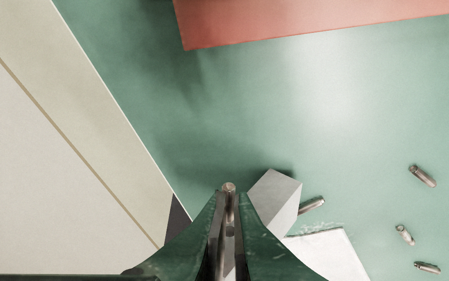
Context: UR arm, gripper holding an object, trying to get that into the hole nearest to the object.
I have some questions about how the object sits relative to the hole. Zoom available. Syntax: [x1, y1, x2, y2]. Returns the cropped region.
[160, 161, 280, 281]
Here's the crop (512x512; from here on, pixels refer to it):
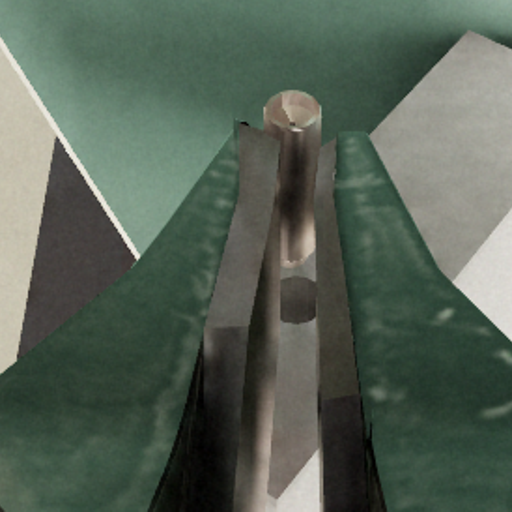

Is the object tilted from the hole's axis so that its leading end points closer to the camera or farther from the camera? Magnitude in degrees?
0°

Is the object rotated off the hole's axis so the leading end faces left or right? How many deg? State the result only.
Left, 1°

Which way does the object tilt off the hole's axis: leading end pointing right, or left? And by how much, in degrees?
Left, 1°

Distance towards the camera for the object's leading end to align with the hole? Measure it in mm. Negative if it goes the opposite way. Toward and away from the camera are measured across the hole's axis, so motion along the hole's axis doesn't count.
-9.0

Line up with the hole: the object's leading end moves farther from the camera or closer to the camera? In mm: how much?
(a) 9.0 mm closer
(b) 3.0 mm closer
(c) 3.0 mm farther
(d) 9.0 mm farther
d
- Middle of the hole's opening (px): x=296, y=299
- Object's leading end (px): x=289, y=255
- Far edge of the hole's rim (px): x=295, y=276
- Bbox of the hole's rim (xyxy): [267, 276, 325, 323]
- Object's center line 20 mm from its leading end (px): x=292, y=116
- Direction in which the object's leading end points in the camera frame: [-0.01, 0.79, 0.61]
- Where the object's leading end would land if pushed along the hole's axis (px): x=291, y=366
